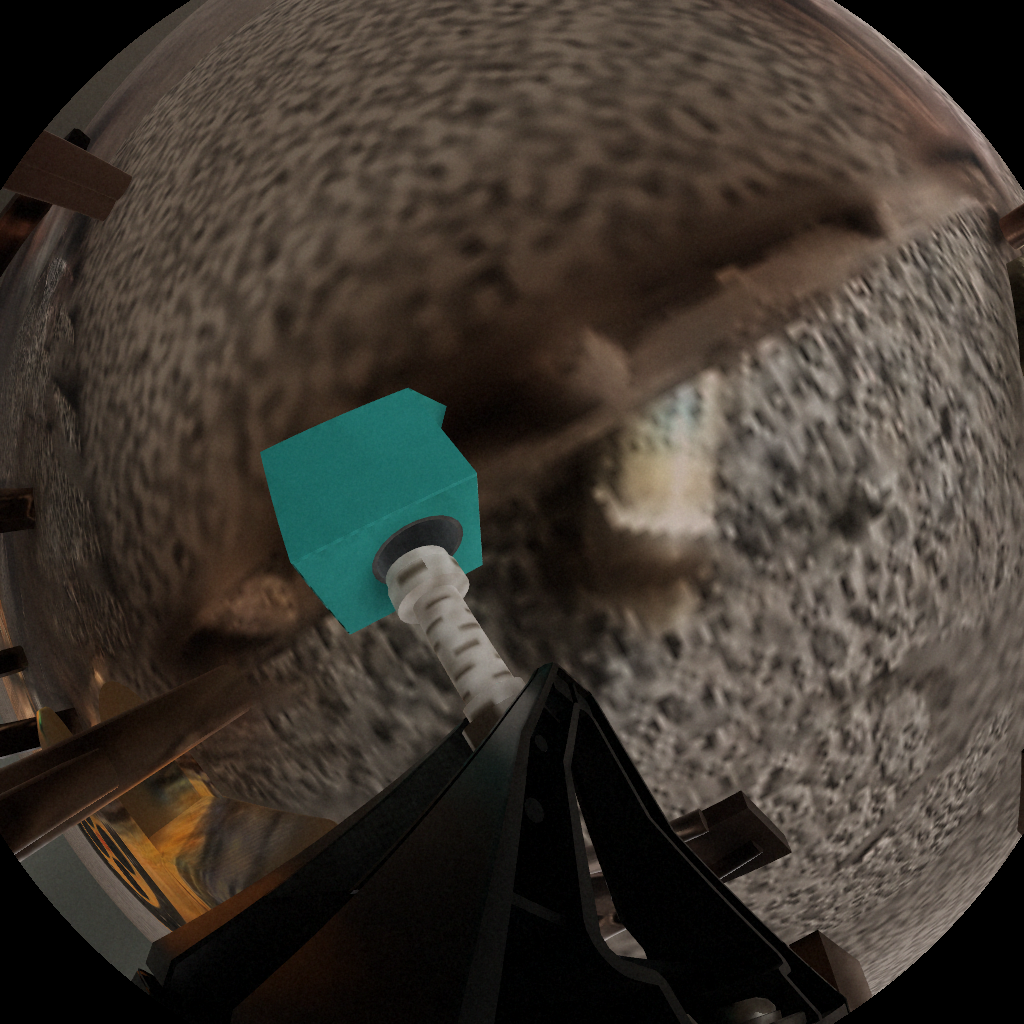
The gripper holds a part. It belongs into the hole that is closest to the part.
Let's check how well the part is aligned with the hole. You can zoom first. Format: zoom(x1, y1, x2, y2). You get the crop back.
zoom(250, 490, 600, 840)
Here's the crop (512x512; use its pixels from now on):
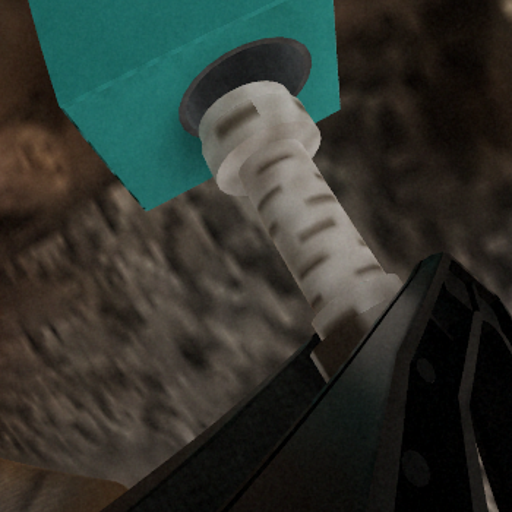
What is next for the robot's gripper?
Tilt the part's rear end 3 deg away from the viewer, pivoting on its leading end. Shift the part 3 mm to the right. Then guide it straight in.
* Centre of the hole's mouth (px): x=247, y=91
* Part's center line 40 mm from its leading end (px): x=368, y=321
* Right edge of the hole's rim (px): x=304, y=58
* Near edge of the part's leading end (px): x=228, y=89
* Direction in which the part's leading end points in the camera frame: [-0.53, -0.66, 0.54]
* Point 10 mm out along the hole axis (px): x=274, y=135
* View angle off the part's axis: 57 deg
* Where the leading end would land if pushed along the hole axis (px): x=232, y=95
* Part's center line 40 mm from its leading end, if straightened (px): x=374, y=320
